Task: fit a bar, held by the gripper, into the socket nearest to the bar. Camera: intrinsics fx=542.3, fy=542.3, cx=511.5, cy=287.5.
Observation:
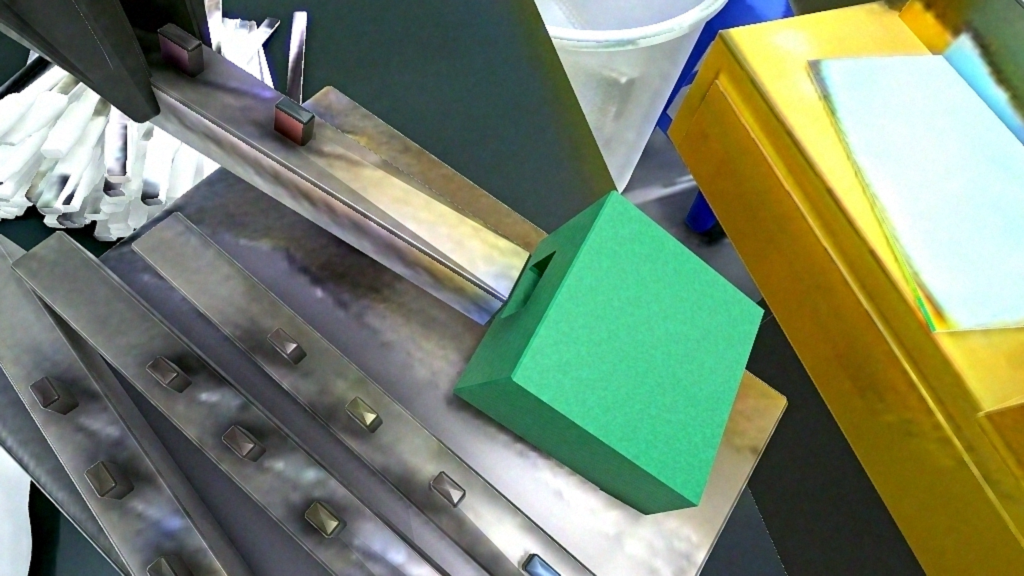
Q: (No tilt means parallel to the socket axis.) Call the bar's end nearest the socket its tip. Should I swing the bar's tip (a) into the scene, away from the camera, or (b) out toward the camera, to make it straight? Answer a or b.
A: a
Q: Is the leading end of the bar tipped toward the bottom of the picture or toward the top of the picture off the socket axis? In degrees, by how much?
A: 3.9 deg up
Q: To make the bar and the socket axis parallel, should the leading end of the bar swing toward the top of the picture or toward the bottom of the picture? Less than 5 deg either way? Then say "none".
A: none
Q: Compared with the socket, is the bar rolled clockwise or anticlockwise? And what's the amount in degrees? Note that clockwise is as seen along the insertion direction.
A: 11.1 deg anticlockwise
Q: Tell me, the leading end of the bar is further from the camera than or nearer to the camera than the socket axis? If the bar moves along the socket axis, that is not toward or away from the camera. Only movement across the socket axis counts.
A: nearer
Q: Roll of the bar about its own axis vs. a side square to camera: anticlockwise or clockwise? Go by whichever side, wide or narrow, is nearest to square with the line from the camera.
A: anticlockwise
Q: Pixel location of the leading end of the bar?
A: (509, 290)
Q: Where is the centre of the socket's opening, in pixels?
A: (527, 285)
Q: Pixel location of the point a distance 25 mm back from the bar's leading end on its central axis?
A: (427, 239)
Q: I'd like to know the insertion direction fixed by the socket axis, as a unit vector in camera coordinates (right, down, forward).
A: [0.79, 0.57, 0.20]
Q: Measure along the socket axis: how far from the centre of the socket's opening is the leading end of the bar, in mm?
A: 4 mm
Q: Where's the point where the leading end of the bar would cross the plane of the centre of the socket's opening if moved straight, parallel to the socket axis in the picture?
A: (521, 298)
